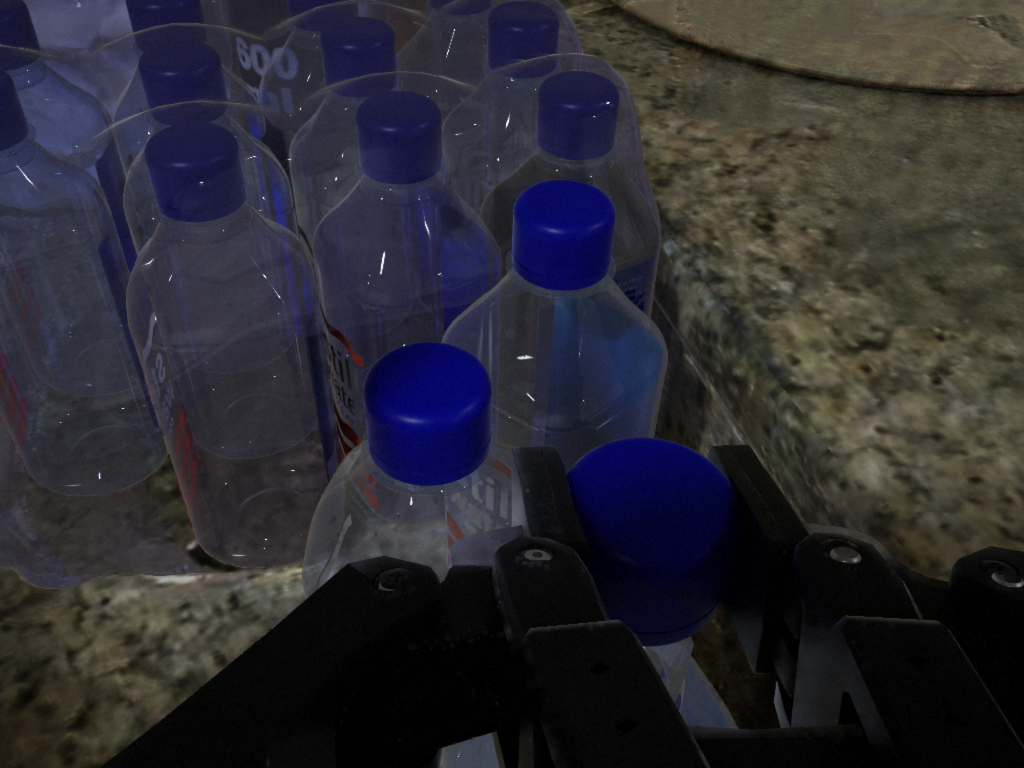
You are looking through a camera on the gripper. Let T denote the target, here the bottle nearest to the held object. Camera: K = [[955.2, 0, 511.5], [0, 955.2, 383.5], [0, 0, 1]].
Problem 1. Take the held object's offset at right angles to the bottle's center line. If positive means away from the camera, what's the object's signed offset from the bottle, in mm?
+3.3 mm
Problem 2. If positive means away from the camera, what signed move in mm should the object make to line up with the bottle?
-3.3 mm
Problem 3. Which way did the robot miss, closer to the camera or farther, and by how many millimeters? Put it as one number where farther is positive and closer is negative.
+3.3 mm
